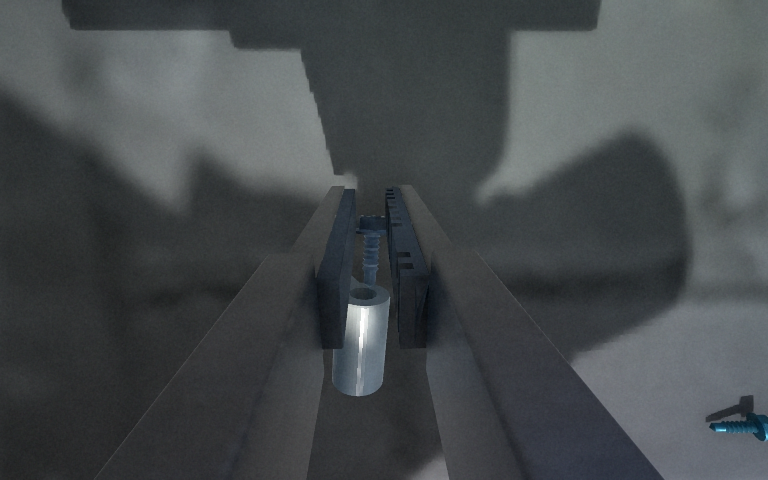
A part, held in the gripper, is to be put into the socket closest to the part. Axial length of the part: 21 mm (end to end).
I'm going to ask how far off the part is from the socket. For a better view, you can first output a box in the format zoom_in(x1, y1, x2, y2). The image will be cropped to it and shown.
zoom_in(320, 180, 450, 310)
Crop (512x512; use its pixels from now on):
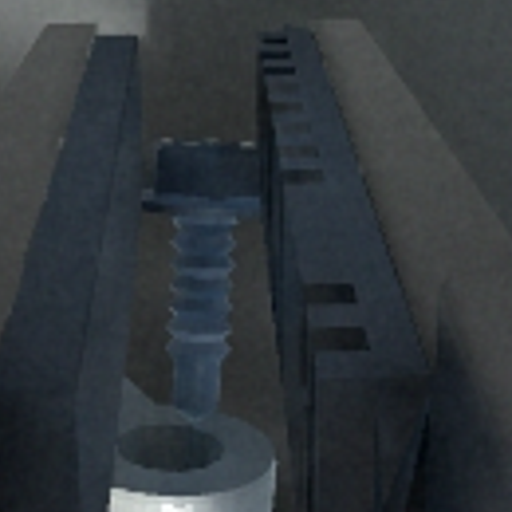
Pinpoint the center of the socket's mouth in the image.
(169, 447)
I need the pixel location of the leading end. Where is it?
(194, 425)
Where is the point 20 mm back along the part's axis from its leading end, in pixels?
(208, 153)
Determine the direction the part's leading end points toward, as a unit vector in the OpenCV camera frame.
[-0.06, 0.99, 0.13]
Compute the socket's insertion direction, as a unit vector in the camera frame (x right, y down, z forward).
[-0.08, 0.96, 0.28]
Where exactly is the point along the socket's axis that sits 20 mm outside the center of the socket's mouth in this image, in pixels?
(187, 172)
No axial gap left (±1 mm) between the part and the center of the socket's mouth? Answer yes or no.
yes
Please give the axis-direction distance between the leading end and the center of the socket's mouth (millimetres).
0.0 mm
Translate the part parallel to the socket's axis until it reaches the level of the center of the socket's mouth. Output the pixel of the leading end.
(194, 426)
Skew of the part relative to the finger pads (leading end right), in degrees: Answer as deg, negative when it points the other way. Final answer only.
-4
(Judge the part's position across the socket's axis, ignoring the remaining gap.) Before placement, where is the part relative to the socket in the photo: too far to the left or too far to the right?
It's too far to the right.
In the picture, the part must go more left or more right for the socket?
More left
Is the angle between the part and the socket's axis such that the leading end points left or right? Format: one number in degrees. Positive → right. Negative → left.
+1
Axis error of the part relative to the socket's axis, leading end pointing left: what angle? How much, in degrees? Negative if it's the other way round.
-1
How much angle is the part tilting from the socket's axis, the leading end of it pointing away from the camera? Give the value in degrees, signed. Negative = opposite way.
-9
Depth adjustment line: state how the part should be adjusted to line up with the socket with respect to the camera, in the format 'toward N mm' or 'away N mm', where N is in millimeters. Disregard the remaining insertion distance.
toward 3.8 mm
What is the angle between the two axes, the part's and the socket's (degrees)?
9 degrees
